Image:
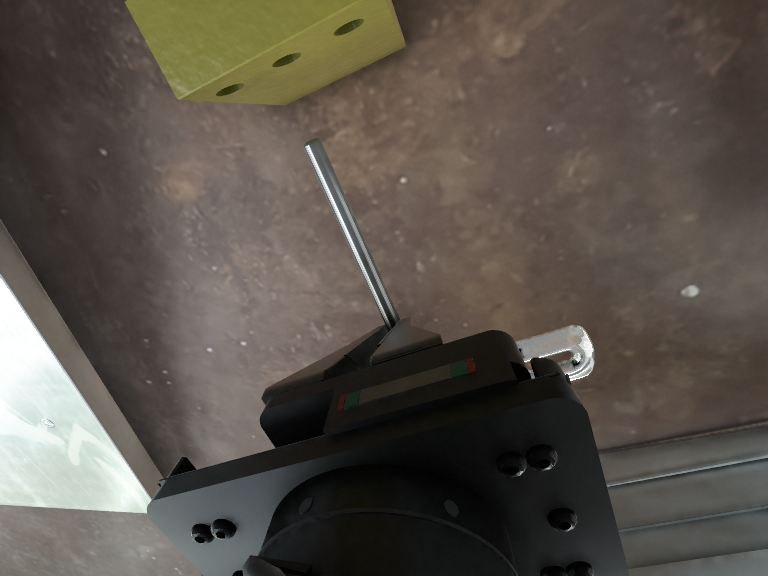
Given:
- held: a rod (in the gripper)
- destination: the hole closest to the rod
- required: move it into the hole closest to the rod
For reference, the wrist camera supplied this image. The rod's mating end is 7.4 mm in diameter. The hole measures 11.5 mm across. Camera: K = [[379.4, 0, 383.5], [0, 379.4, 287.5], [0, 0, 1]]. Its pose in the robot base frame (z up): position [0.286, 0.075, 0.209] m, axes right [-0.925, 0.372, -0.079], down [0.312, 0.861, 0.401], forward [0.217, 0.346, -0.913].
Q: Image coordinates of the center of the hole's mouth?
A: [286, 60]

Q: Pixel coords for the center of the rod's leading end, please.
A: [310, 140]

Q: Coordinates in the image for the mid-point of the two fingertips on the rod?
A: [399, 333]

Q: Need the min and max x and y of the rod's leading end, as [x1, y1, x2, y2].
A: [301, 136, 319, 144]

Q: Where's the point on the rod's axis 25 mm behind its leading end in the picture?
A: [338, 201]

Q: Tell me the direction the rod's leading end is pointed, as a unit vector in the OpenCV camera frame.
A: [-0.38, -0.86, -0.35]

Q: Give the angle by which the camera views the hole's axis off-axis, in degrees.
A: 77.1°

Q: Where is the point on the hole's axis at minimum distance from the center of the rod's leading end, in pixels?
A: [319, 136]

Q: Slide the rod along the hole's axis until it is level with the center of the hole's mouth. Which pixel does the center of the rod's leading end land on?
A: [276, 62]

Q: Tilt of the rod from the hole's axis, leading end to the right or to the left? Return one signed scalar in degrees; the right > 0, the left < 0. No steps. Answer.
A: -0.7

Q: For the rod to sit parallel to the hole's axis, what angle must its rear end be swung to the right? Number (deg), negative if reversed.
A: -0.7

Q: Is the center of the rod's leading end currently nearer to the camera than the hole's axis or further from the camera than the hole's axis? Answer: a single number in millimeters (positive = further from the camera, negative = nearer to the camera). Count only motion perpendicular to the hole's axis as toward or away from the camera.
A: -3

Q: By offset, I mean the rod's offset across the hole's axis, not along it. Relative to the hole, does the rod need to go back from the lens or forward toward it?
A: Back from the lens, 3 mm.

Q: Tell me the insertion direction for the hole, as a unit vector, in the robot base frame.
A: [0.00, -1.00, 0.00]

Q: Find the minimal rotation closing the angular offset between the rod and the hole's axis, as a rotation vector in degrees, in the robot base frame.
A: [0, 0, -1]
